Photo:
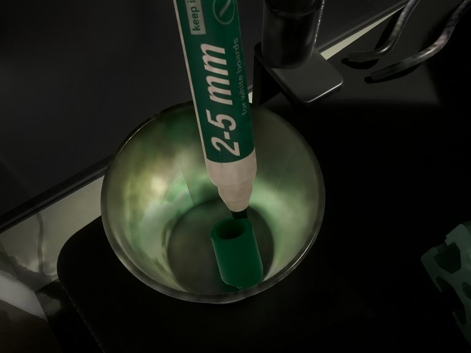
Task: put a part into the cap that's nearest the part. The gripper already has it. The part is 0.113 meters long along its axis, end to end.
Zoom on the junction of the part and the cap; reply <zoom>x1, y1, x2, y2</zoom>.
<zoom>180, 150, 300, 270</zoom>
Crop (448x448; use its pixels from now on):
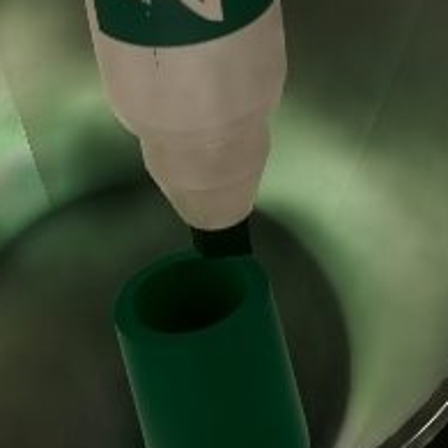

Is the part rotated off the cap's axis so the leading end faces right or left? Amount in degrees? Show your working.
Leading end at [230, 255]
20 mm back along its center line: [204, 90]
If it were straight, that would be at [184, 84]
The difference has a component of 17.3 px right
At about 10.88 px/mm, that's 17.3 / 10.88 = 1.6 mm
Its rear end leans asin(1.6 / 20) = 5° that way, so its leading end points left
Answer: Left, 5 degrees

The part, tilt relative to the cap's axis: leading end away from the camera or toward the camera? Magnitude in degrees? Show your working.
If it were straight, the part would be seen about 55° from end-on
It's seen about 50° from end-on
Its rear end leans 55 - 50 = 5° toward the camera, so its leading end points away from the camera
Answer: Away, 5 degrees

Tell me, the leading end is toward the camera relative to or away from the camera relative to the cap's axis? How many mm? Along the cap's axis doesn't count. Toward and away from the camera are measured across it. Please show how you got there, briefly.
Leading end at [230, 255], cap at [190, 294]
Gap along the axis ≈ 5.6 mm
Pushed straight in, it lands at [241, 299]
Its miss has a component of 19.3 px toward the camera
Scale that way ≈ 5.88 px/mm
Offset = 19.3 / 5.88 = 3.3 mm
Answer: Toward, 3.3 mm

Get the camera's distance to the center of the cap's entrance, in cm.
16.8 cm

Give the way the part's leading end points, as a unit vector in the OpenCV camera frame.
[0.13, 0.81, 0.57]
